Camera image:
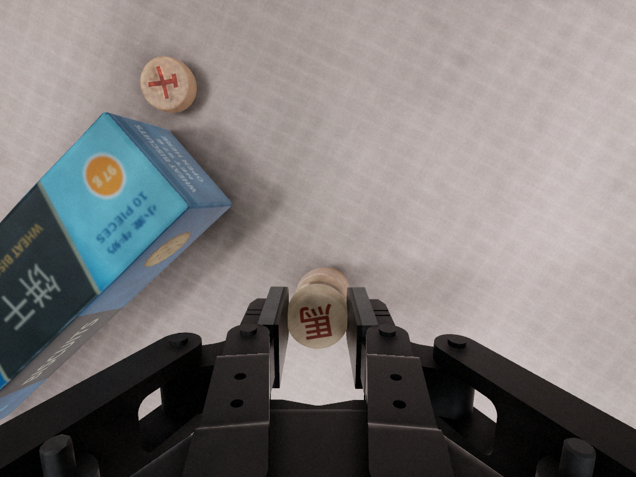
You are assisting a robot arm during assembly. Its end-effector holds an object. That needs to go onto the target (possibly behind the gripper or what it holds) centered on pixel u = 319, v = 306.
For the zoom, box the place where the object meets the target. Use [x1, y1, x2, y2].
[270, 250, 400, 380]
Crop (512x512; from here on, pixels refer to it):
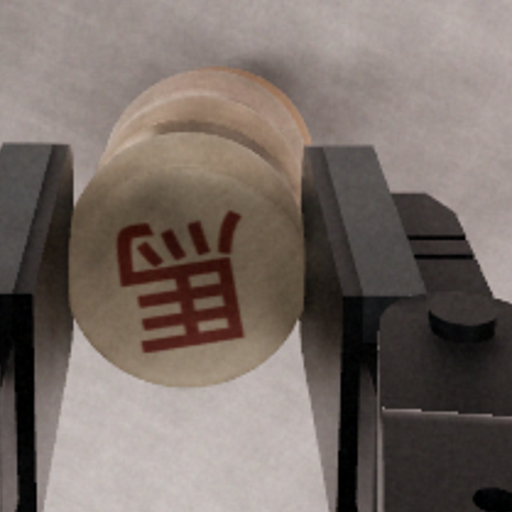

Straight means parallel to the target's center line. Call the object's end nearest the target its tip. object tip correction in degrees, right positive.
6.5

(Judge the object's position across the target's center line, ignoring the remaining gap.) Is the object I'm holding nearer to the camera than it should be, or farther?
It's nearer than it should be.
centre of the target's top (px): (194,222)
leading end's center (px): (187,237)
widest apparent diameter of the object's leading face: 231 px
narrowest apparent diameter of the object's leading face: 213 px
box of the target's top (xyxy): [88, 119, 301, 323]
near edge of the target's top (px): (223,121)
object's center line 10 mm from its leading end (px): (186,279)
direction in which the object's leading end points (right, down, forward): [0.00, -0.24, 0.97]
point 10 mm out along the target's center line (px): (184,254)
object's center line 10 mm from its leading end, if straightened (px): (176,273)
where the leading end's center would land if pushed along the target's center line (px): (197,202)
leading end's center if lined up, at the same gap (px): (183,258)
